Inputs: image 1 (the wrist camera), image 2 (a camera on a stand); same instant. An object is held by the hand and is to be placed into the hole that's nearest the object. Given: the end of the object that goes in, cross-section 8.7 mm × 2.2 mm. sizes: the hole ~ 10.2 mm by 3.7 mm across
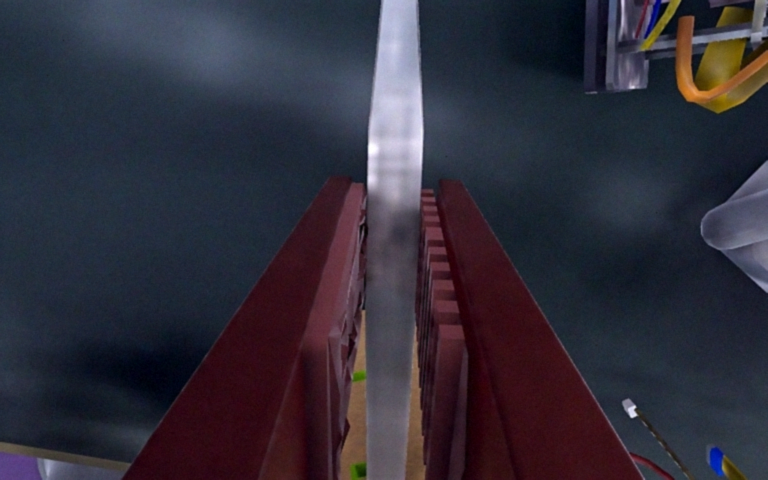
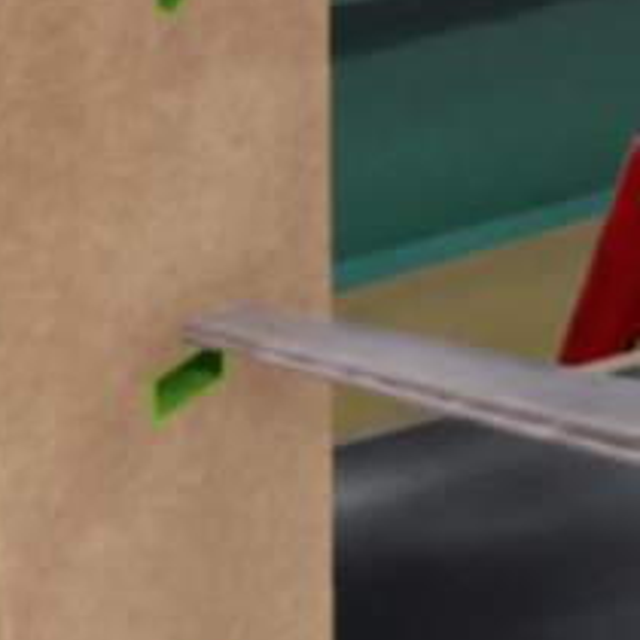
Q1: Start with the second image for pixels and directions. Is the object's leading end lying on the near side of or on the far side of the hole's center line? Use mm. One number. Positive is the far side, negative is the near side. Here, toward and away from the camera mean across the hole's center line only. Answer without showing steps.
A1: -5
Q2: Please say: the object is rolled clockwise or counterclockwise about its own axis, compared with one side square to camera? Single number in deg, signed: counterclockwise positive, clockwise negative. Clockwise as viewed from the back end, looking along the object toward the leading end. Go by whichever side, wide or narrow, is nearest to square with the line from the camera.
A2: 20
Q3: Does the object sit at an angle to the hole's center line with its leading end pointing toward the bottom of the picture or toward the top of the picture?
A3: Up
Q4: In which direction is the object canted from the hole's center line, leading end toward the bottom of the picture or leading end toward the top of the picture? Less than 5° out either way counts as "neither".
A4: neither
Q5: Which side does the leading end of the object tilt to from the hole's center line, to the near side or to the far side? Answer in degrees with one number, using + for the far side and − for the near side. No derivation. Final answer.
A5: 10
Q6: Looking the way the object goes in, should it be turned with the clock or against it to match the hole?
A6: Against it
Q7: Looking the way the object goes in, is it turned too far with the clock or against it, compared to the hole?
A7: With it
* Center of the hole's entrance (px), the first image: (376, 467)
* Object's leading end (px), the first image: (385, 478)
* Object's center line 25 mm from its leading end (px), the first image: (389, 389)
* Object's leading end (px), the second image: (217, 321)
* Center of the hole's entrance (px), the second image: (189, 378)
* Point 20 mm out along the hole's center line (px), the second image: (419, 423)
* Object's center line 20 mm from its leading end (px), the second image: (437, 374)
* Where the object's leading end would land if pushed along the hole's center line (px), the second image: (171, 314)
